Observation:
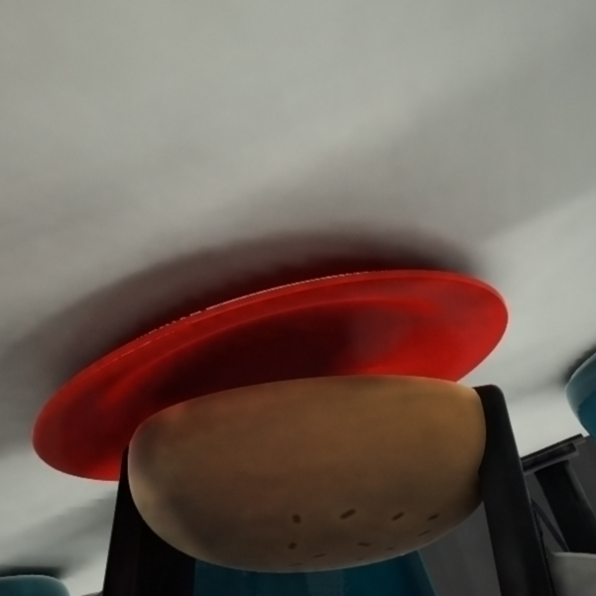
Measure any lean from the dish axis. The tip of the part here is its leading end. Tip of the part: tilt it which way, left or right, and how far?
12° to the left
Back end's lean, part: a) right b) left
b
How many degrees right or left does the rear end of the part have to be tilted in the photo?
12° right.
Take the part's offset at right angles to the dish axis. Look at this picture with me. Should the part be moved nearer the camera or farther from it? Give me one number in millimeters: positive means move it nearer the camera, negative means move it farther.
-8 mm
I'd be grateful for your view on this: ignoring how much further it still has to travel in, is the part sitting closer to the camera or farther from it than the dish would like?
closer
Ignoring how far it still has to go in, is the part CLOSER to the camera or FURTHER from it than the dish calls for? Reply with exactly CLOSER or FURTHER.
CLOSER
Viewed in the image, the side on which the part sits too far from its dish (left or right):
Right
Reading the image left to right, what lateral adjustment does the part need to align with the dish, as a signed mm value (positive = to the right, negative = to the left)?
-5 mm
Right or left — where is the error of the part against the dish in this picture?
Right
